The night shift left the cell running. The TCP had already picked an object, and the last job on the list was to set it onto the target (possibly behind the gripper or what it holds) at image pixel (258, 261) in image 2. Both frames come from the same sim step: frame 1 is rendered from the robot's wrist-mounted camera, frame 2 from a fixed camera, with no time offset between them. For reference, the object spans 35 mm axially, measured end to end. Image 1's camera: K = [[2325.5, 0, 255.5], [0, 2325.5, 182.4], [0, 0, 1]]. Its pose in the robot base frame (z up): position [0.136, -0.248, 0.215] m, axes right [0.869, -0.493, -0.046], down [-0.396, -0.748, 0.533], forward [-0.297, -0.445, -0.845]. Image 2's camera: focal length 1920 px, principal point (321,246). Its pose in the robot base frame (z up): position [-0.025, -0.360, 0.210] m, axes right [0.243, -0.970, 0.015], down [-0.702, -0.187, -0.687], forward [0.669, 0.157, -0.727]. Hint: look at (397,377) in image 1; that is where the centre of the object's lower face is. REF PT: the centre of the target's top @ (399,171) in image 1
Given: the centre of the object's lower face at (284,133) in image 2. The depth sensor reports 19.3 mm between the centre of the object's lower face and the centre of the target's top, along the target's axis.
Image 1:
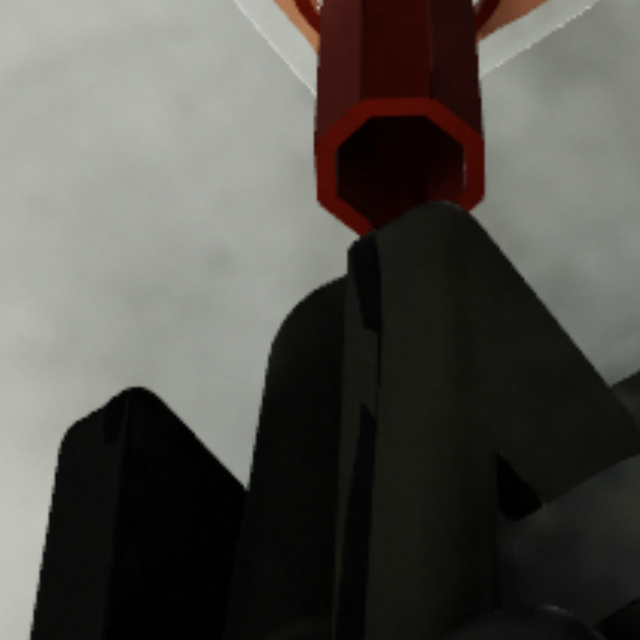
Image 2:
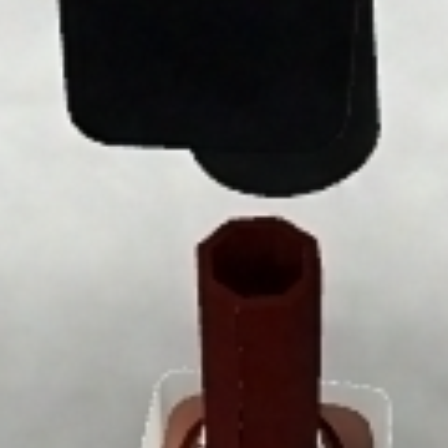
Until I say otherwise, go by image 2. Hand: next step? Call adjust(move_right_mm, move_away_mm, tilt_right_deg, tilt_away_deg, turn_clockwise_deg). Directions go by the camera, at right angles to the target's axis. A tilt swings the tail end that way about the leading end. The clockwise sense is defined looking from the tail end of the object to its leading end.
adjust(-2.4, 2.6, 5, -1, 0)
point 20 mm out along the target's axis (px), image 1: (401,338)
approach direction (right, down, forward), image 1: [0.05, -0.53, 0.85]
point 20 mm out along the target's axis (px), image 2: (256,107)
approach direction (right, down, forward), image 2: [-0.02, 0.69, 0.73]
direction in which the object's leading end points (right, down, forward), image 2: [0.06, 0.70, 0.72]
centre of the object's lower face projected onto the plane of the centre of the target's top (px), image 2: (284,281)
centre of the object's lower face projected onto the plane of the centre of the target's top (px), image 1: (396,214)

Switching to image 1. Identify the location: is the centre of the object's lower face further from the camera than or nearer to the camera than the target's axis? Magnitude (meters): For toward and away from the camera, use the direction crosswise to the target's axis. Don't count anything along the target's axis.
further, 0.0036 m
